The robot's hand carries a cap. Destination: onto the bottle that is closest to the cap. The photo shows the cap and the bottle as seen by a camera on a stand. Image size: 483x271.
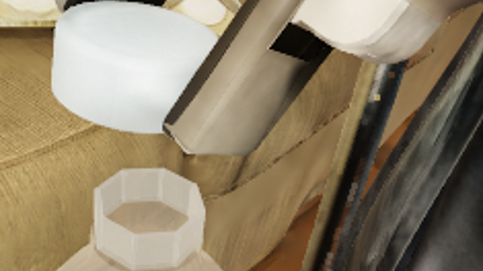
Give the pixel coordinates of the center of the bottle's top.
(149, 199)

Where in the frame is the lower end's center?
(132, 93)

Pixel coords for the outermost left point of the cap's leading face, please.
(51, 81)

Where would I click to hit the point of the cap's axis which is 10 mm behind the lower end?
(140, 43)

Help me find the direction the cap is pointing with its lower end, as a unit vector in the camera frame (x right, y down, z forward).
[-0.18, 0.83, 0.52]

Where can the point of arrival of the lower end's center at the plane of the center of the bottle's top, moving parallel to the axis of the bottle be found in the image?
(128, 199)

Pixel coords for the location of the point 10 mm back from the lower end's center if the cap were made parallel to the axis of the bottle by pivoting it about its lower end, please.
(135, 44)

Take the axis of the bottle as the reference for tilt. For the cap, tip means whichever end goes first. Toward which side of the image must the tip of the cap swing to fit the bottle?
Right

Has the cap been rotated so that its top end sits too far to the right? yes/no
yes

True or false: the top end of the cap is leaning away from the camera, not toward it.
True
